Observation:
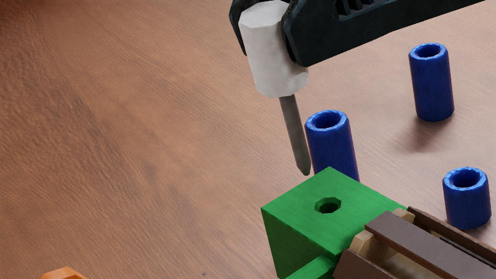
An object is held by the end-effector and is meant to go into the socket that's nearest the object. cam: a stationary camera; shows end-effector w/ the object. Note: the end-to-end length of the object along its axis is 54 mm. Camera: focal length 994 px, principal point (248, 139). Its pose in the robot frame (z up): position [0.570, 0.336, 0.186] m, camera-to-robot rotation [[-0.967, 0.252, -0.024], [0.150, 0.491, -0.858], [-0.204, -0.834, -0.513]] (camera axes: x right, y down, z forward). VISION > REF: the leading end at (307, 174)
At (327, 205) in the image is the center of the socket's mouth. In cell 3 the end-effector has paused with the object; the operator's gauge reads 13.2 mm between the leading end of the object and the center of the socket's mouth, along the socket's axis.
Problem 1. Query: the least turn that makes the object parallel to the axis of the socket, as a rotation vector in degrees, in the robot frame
[3, -2, 0]

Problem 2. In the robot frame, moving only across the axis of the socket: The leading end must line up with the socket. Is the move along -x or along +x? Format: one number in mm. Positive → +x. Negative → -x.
-4.3

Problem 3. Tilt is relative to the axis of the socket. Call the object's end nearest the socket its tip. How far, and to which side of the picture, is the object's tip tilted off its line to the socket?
2° to the right

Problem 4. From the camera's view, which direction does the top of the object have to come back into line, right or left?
Right

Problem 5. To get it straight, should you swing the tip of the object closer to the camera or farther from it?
closer

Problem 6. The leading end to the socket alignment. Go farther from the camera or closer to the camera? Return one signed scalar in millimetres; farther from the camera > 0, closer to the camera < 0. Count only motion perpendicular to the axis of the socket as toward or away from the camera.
1.3

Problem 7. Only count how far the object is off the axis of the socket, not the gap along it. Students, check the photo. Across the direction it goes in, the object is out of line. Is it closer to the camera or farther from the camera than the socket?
Closer
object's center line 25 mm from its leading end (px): (288, 104)
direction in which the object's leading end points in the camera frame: [0.24, 0.80, 0.55]
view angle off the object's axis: 54 deg
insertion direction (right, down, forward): [0.20, 0.83, 0.51]
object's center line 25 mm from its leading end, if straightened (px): (291, 101)
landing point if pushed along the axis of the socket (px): (314, 210)
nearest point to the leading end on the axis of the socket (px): (320, 169)
